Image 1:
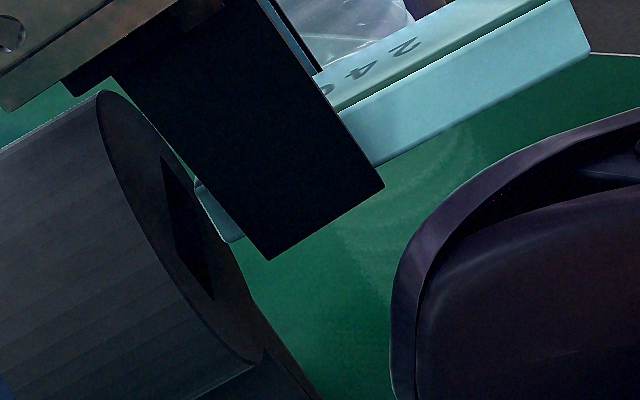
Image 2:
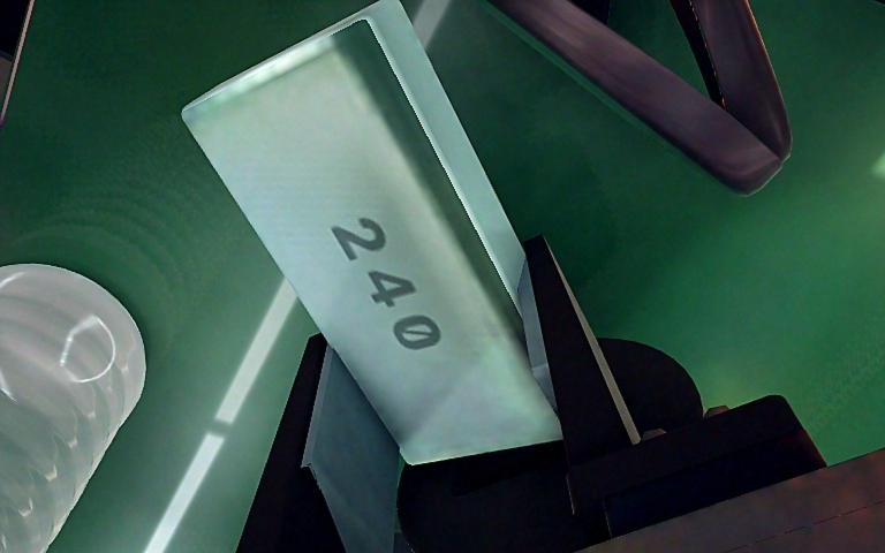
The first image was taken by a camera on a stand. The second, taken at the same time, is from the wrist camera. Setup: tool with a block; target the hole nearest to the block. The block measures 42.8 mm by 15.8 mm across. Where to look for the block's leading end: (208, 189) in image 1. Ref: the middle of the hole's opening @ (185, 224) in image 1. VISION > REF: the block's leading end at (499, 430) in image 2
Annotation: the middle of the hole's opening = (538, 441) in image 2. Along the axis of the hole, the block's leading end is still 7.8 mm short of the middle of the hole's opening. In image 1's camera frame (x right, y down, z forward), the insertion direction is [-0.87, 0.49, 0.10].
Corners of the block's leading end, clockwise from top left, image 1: (193, 138), (224, 190), (225, 248), (190, 189)
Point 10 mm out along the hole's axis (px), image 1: (223, 203)
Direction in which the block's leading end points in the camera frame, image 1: [-0.88, 0.46, 0.07]
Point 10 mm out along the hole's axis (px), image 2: (520, 409)
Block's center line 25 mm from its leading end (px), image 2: (448, 341)
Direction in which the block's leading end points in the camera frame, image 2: [0.45, 0.81, 0.38]
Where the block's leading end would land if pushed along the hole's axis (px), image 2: (513, 454)
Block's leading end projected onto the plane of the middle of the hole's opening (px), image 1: (180, 206)
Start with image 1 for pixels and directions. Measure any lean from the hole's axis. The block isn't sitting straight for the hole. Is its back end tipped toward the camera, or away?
Away
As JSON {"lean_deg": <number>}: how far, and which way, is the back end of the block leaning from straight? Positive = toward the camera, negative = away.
{"lean_deg": -2}
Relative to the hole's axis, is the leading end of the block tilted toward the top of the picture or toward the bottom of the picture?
Up
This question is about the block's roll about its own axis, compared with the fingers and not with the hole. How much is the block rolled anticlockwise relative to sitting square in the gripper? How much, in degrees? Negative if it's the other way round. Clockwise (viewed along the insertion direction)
-15
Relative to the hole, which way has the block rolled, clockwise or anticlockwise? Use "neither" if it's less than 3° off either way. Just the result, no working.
Clockwise
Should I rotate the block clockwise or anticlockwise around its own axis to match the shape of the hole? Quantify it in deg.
Anticlockwise, 16°
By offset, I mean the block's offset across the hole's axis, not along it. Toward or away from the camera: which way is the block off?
Away from the camera
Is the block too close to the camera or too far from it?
Too far
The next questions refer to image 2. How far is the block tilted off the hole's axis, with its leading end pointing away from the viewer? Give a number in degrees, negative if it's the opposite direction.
-2
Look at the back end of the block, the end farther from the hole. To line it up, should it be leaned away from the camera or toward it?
Toward it
